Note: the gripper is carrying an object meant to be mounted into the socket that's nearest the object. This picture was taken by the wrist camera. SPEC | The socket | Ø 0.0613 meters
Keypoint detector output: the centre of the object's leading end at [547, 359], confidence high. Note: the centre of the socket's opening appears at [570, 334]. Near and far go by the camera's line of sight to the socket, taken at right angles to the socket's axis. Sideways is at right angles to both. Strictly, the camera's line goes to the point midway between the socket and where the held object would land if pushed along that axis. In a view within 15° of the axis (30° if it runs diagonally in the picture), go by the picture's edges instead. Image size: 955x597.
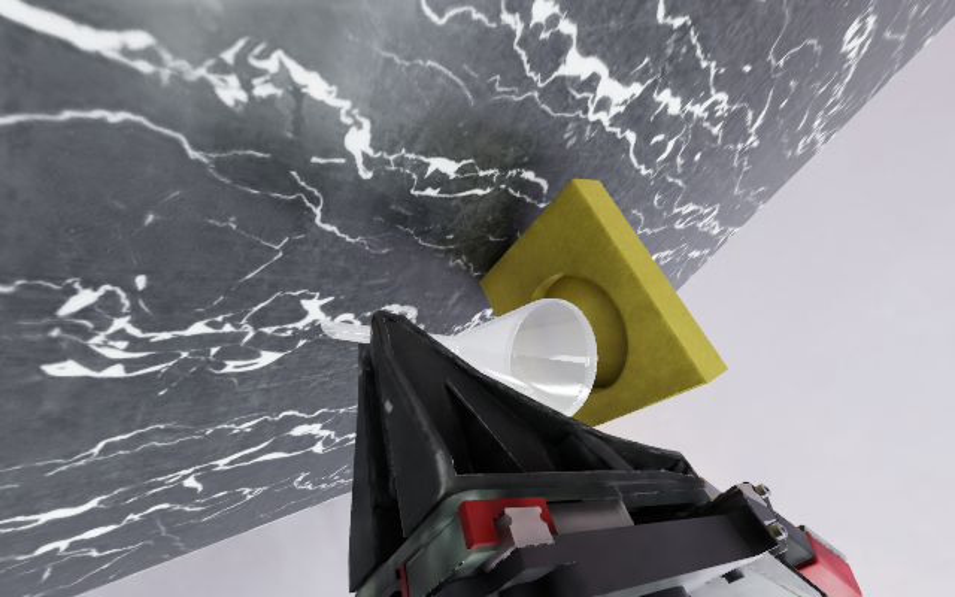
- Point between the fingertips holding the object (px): [404, 329]
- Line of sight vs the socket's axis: 40°
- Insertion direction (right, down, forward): [0.77, -0.14, 0.62]
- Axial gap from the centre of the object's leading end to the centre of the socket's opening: 11 mm
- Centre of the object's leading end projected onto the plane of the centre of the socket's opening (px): [562, 353]
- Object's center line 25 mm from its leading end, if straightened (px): [511, 372]

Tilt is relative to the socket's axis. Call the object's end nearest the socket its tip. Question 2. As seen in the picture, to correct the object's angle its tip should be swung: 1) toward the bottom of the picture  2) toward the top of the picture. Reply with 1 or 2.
2

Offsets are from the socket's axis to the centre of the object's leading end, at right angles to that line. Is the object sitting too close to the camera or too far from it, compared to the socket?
Too far
